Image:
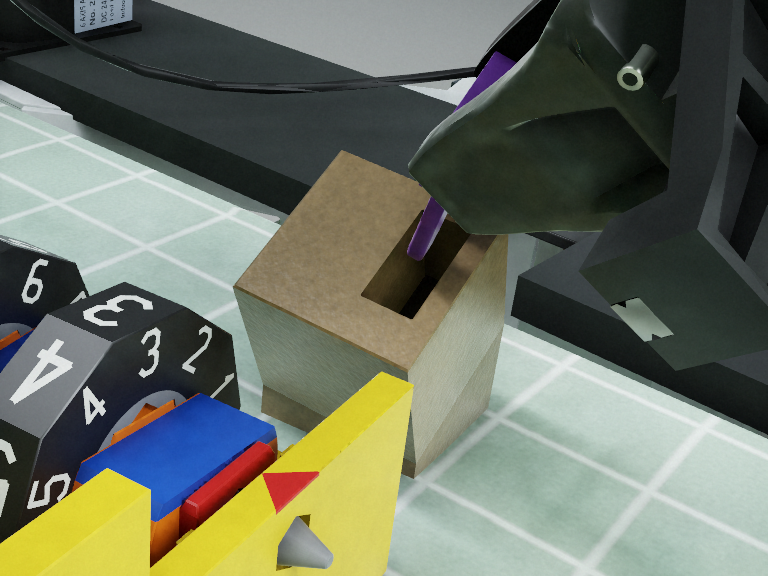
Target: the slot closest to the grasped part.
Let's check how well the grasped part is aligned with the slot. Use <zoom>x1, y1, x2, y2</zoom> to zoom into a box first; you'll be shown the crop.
<zoom>300, 120, 560, 380</zoom>
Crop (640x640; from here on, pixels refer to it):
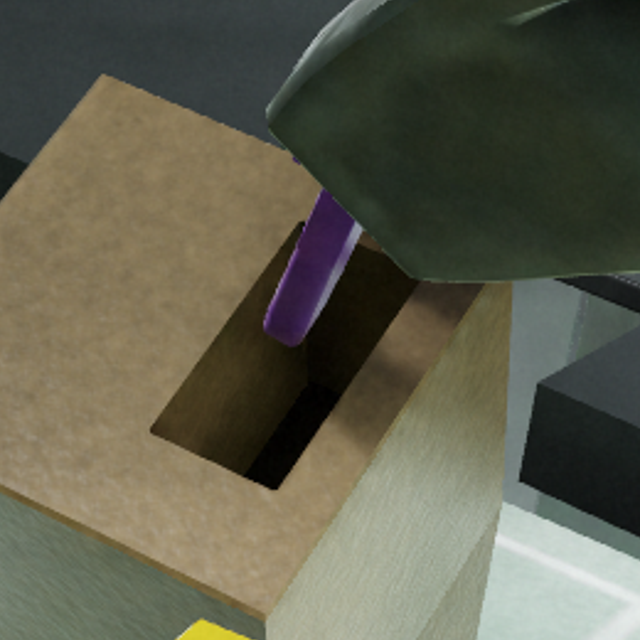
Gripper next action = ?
Swing the grasped part's back end 16° left and 4° farther from the camera, pivoting on its leading end. Twist it 3° clockwise, as seen from its back end. Move the grasped part 4.4 mm left and 8.2 mm closer to the camera. Then push it straight in.
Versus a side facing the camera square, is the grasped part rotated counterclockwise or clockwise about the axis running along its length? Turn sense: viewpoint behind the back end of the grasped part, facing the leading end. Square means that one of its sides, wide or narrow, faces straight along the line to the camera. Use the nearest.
Clockwise
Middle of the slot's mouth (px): (288, 350)
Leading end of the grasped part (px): (329, 260)
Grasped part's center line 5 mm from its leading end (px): (343, 232)
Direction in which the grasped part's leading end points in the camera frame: [-0.22, 0.49, 0.84]
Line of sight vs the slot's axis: 36°
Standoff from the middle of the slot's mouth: 3.3 mm
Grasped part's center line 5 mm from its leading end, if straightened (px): (328, 228)
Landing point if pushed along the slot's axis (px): (330, 280)
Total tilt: 17°
